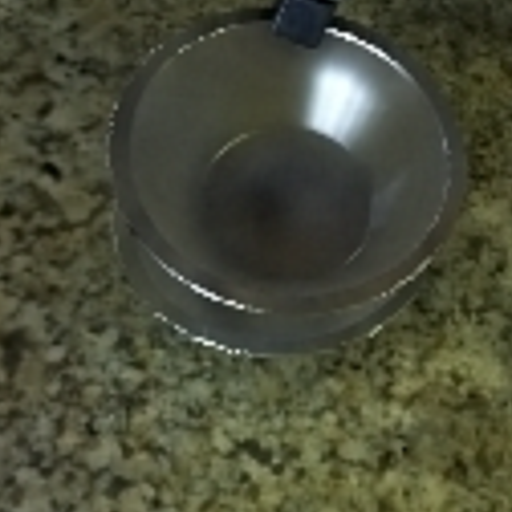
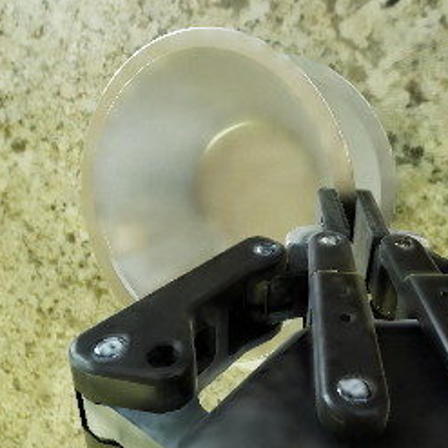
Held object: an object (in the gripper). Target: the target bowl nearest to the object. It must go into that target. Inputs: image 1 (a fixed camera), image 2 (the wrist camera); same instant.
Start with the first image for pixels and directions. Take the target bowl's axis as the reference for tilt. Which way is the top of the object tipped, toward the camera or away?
toward
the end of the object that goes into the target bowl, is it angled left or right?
left
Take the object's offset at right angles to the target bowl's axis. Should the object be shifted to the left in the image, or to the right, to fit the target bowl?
It should be shifted to the left.
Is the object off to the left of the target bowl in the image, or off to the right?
It's off to the right.
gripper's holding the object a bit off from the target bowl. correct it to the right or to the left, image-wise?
to the left
